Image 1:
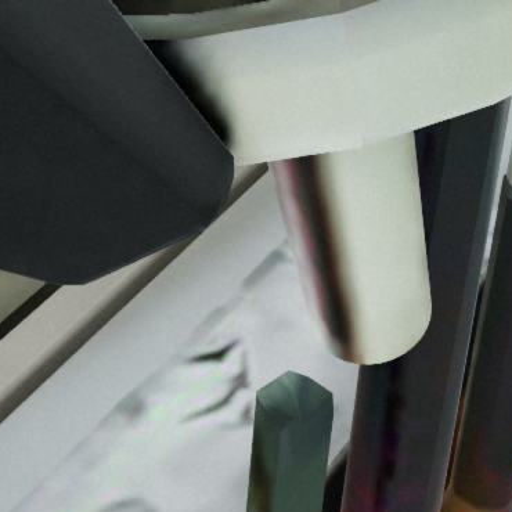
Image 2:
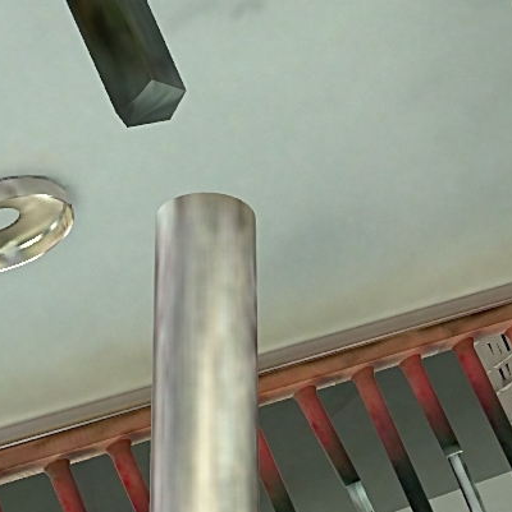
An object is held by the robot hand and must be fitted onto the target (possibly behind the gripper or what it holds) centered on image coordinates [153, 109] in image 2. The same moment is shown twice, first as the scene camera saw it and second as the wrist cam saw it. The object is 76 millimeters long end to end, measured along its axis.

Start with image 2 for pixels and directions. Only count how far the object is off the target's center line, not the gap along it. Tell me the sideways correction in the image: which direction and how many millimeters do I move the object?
Left, 0.7 mm
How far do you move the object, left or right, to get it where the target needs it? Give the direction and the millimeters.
0.7 mm left
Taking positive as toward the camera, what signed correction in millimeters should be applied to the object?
+6.6 mm
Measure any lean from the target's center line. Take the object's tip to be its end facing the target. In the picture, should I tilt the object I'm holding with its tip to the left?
Yes
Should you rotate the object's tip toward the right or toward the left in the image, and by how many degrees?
Toward the left, 19.3°
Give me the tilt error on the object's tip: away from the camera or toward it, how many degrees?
Away from the camera, 10.7°
